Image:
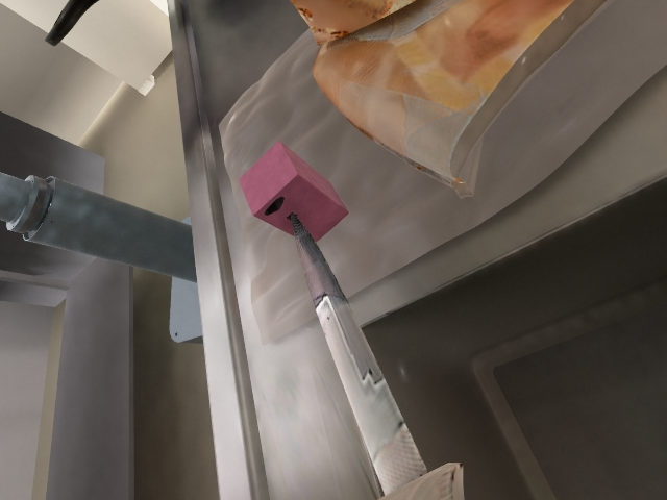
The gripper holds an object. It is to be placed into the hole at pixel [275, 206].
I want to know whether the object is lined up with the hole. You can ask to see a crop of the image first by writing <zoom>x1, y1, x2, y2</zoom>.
<zoom>230, 180, 340, 290</zoom>
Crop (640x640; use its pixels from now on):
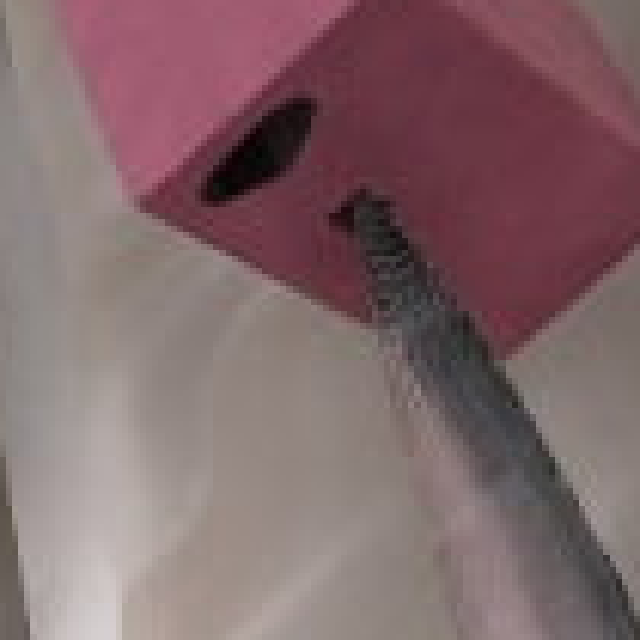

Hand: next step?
Tilt the object's tail end 5 deg farther from the camera, pivoting on its leading end. Shift the object 7 mm left and 4 mm closer to the camera. Then slide it straight in.

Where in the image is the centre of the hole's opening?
(263, 155)

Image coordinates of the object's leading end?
(364, 199)

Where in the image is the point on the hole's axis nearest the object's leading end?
(287, 205)
